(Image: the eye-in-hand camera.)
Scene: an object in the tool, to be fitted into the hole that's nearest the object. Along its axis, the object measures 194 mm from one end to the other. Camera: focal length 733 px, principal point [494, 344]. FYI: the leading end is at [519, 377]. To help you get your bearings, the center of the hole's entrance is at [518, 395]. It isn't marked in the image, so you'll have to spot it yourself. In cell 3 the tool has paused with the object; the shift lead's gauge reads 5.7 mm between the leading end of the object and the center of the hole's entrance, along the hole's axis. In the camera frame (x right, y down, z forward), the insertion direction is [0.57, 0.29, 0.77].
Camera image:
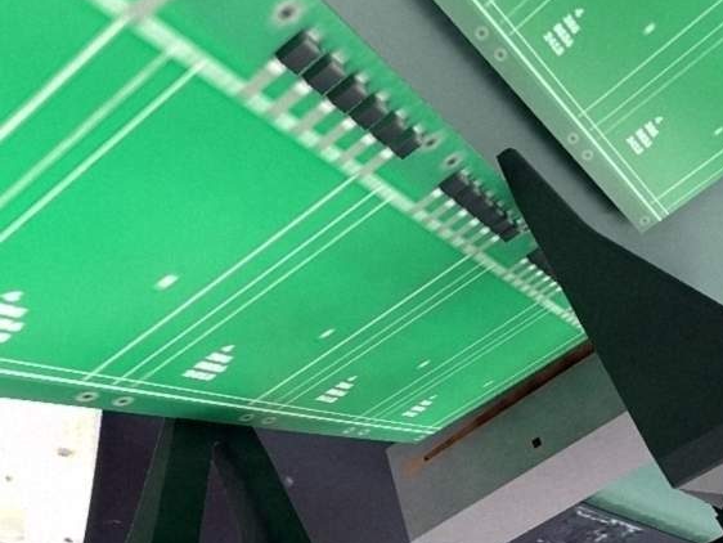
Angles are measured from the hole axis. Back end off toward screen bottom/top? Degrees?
Toward screen bottom, 2°
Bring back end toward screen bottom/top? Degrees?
Toward screen top, 2°
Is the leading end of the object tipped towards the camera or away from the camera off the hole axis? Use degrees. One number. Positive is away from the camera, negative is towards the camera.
14
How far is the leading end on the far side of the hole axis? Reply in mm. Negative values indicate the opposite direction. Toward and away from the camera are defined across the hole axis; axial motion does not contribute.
-2.1
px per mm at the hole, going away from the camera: 2.6
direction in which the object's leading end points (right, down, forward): [0.40, 0.18, 0.90]
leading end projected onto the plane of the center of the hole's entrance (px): [529, 382]
